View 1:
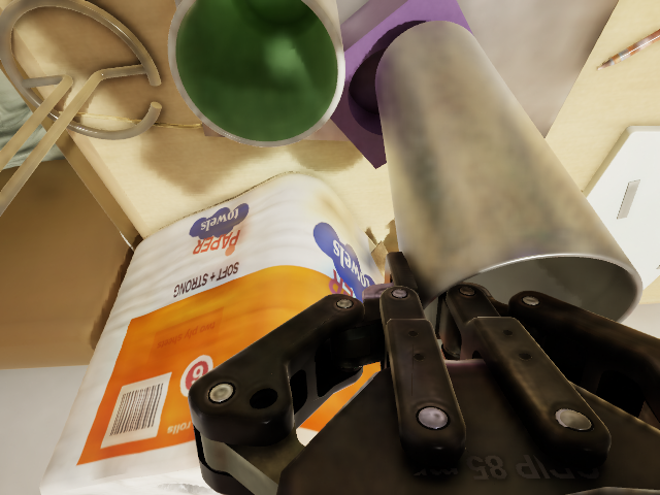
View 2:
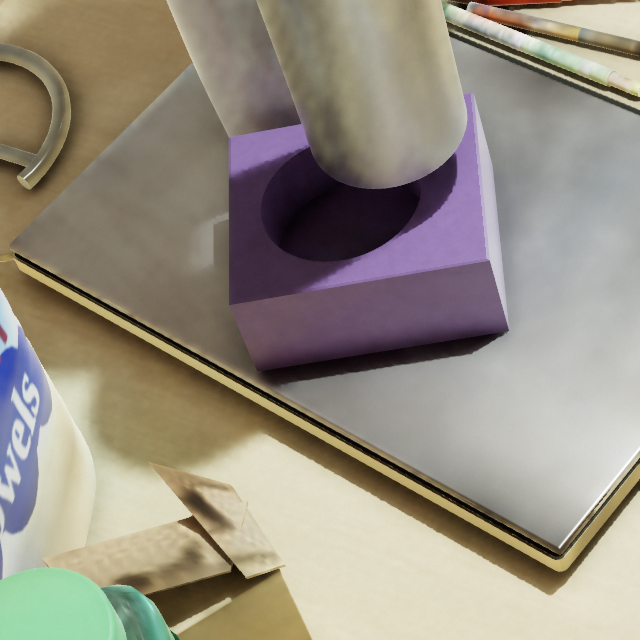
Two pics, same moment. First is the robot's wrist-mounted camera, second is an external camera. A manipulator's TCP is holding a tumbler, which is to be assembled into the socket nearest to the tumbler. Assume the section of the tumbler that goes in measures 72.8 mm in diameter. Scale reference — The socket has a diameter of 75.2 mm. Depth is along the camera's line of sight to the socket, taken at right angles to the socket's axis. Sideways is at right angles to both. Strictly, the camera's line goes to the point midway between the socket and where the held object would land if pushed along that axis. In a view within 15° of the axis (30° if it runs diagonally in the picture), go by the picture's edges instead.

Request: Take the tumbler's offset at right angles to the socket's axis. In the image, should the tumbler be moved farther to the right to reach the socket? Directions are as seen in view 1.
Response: No
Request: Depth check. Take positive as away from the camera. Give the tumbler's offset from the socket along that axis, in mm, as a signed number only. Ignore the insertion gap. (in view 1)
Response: -19
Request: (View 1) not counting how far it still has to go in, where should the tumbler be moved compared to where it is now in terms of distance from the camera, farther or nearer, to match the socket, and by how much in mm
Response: farther, 19 mm
